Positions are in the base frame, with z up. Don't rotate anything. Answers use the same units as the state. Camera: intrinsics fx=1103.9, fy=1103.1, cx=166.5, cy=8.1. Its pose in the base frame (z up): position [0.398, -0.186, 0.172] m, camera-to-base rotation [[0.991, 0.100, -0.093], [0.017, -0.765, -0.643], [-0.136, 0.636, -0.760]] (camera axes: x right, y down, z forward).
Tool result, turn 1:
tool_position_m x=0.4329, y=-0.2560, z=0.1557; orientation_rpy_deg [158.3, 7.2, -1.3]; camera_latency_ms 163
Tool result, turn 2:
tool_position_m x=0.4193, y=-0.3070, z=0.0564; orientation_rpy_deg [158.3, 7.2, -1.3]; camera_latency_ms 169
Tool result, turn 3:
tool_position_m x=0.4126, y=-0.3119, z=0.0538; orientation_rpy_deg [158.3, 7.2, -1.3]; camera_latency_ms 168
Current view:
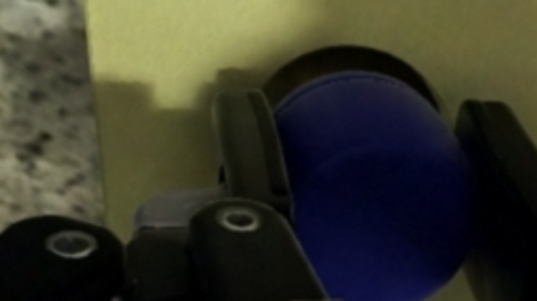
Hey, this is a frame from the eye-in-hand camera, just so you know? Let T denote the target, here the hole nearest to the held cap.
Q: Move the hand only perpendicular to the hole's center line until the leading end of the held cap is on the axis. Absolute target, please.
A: x=0.4128, y=-0.3120, z=0.0539
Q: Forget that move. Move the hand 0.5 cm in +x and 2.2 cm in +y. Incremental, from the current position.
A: x=0.0050, y=0.0220, z=0.0000
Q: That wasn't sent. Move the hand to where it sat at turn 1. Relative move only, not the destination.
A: x=0.0203, y=0.0559, z=0.1019
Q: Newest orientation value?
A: [158.3, 7.2, -1.3]
